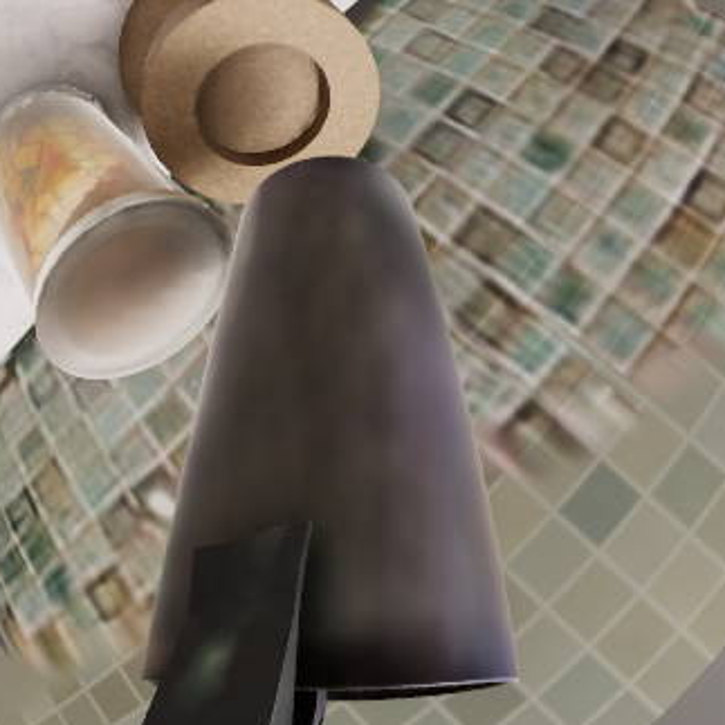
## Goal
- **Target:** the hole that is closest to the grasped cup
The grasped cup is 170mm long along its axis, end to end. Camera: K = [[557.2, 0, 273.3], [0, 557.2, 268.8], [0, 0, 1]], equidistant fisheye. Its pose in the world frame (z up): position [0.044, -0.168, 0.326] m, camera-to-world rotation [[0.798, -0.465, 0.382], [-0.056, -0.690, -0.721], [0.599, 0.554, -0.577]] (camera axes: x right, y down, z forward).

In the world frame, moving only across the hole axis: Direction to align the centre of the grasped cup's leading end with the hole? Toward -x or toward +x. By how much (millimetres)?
11.1 mm -x

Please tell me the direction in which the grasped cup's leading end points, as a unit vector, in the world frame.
[0.64, -0.04, -0.77]

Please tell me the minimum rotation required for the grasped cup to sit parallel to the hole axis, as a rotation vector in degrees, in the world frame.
[0, 11, -1]

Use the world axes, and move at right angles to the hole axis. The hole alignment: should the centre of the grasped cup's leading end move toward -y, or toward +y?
+y

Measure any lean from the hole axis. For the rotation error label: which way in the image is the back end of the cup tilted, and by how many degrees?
Left, 11°

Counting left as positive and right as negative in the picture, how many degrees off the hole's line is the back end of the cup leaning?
11°

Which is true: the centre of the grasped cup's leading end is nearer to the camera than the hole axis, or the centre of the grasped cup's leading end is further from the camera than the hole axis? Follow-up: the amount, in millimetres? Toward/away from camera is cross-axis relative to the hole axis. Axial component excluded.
7.5 mm further

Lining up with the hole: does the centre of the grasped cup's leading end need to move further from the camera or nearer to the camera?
Nearer
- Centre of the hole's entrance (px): [263, 107]
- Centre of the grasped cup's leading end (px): [326, 226]
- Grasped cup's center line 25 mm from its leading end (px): [327, 269]
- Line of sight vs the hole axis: 28°

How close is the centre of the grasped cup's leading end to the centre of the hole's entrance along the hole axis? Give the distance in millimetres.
Can't tell exactly from this far: probably 92 to 124 mm. A closer look would settle it.
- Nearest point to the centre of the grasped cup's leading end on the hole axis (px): [295, 221]
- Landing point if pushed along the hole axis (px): [286, 112]
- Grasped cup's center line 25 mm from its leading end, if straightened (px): [340, 268]
